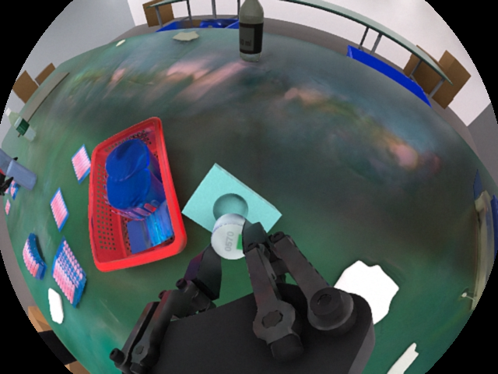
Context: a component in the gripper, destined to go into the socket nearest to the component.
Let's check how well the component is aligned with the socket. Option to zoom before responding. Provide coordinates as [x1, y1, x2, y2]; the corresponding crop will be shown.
[180, 180, 280, 280]
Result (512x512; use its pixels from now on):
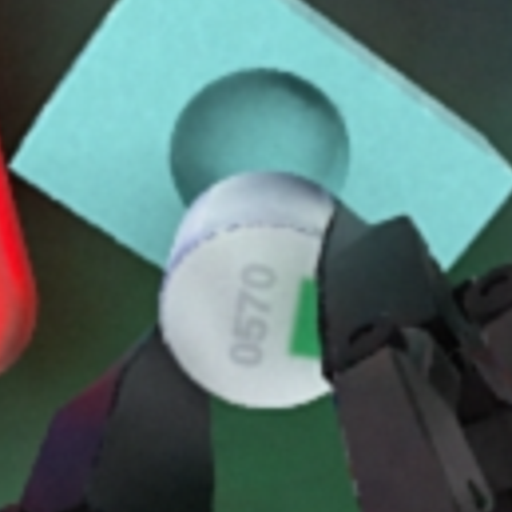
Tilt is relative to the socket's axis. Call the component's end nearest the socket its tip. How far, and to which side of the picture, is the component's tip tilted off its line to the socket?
6° to the right
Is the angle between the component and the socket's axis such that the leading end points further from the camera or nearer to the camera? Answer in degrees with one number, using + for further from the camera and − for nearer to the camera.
+3
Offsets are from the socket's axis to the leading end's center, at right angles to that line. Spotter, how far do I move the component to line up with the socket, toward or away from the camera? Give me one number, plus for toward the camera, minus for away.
+9.3 mm
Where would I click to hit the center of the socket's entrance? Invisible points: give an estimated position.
x=259, y=157
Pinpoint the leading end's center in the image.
x=269, y=260
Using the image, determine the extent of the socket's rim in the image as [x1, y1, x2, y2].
[168, 68, 350, 241]
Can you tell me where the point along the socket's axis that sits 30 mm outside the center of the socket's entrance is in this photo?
x=271, y=223
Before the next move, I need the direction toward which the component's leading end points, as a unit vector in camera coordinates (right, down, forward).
[-0.05, -0.18, 0.98]
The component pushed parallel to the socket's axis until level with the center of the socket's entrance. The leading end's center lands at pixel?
x=260, y=203
